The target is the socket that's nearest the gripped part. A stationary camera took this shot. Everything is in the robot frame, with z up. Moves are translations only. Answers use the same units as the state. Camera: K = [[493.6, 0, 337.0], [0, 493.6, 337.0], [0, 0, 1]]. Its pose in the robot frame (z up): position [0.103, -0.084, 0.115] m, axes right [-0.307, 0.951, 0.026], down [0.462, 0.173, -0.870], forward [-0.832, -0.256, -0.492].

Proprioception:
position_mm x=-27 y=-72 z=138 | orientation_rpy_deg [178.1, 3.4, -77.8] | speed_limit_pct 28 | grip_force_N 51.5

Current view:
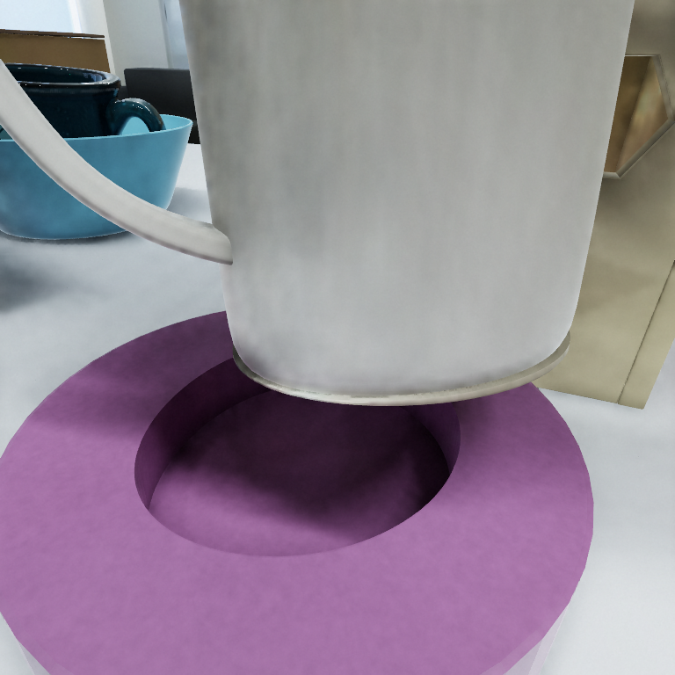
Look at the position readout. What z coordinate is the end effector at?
138 mm
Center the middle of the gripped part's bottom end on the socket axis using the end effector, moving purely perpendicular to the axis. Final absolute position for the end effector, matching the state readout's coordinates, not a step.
x=-18 y=-93 z=138
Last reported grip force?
51.5 N
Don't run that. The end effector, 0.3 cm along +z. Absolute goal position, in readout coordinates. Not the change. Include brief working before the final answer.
Now at x=-27 y=-72 z=138
Move by x=0 y=0 z=3
x: -27 + 0 = -27
y: -72 + 0 = -72
z: 138 + 3 = 141
Final answer: x=-27 y=-72 z=141
